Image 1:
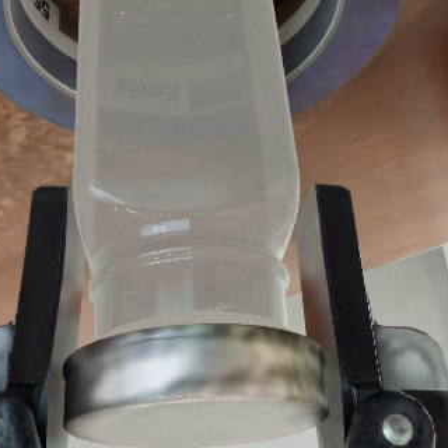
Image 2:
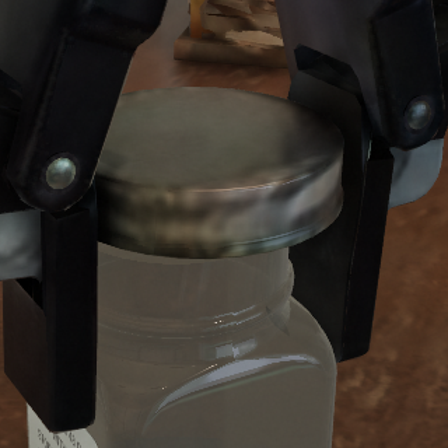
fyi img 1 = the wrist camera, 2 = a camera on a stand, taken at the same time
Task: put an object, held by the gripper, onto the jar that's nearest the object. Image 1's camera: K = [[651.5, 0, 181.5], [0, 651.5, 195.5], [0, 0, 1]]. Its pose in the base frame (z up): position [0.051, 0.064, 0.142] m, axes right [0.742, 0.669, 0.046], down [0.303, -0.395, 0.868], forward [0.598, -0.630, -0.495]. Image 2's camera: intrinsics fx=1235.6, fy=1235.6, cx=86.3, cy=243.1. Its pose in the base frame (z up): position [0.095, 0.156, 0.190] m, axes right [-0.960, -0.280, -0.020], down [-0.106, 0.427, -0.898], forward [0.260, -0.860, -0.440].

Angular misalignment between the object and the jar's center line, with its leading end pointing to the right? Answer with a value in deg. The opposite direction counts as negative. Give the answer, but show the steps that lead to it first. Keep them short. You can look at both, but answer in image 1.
Leading end at (193, 364)
10 mm back along its center line: (196, 423)
If it were straight, that would be at (196, 423)
The difference has a component of 0.4 px to the left
At about 5.96 px/mm, that's 0.4 / 5.96 = 0.1 mm
Its back end leans asin(0.1 / 10) = 1° that way, so its leading end points to the right
Answer: 1
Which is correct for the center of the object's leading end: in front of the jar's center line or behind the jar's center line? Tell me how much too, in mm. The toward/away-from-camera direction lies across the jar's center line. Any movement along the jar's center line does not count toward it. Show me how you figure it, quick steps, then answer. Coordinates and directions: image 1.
Image 1: leading end at (193, 364), jar at (191, 346)
Image 2: leading end at (196, 195), jar at (176, 210)
Let g be the gap along the axis, d the offset away from image 1's camera, and s the offset to the right in image 1
s ≈ 0.1 mm
In image 1 it looks 3.1 mm out along the axis: 0.96 g + 0.29 d = 3.1
In image 2 it looks 3.1 mm across the axis (right is positive): -0.52 d - 0.85 s = 3.1
Solving: g = 5.1 mm, d = -6.1 mm
Answer: in front, 6.1 mm
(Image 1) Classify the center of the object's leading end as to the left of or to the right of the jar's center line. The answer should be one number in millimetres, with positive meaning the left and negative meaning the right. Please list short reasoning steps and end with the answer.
Leading end at (193, 364), jar at (191, 346)
Gap along the axis ≈ 5.0 mm
Pushed straight on, it lands at (192, 336)
Its miss has a component of 0.6 px to the right
Scale that way ≈ 5.46 px/mm
Offset = 0.6 / 5.46 = 0.1 mm
Answer: -0.1
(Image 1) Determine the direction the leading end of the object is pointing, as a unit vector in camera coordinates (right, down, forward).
[-0.04, -0.87, 0.50]
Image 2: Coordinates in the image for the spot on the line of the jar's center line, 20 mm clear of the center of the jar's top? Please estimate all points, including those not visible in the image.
(177, 93)
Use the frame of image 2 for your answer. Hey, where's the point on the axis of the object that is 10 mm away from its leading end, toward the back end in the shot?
(197, 135)
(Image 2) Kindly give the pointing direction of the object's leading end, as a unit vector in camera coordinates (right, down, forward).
[0.01, 0.90, 0.44]
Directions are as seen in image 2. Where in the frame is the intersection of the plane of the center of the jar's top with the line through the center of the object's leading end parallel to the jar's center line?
(195, 224)
